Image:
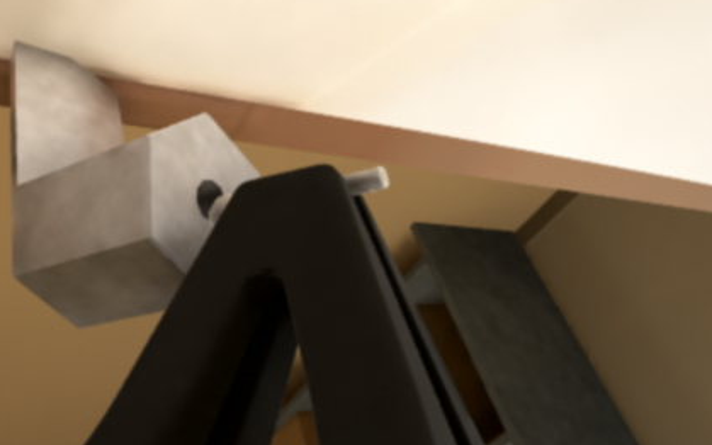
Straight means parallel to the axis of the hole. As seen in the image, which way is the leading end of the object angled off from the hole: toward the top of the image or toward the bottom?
top
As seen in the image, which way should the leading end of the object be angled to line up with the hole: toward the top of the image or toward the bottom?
bottom
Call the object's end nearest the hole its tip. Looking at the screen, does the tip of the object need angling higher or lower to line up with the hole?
Lower
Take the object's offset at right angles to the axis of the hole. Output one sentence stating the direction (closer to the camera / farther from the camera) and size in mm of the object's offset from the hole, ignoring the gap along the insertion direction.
The object is 4 mm closer to the camera.
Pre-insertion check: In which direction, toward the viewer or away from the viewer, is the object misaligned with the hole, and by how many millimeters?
Toward the viewer, 4 mm
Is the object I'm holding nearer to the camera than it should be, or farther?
It's nearer than it should be.
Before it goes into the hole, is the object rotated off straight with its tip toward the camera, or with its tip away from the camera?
It's rotated with its tip toward the camera.
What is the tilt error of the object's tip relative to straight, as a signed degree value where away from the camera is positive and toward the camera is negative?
-4.4°
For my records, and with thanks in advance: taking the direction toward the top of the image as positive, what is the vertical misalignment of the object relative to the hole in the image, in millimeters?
-3 mm
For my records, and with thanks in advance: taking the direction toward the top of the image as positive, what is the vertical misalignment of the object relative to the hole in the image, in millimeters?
-3 mm
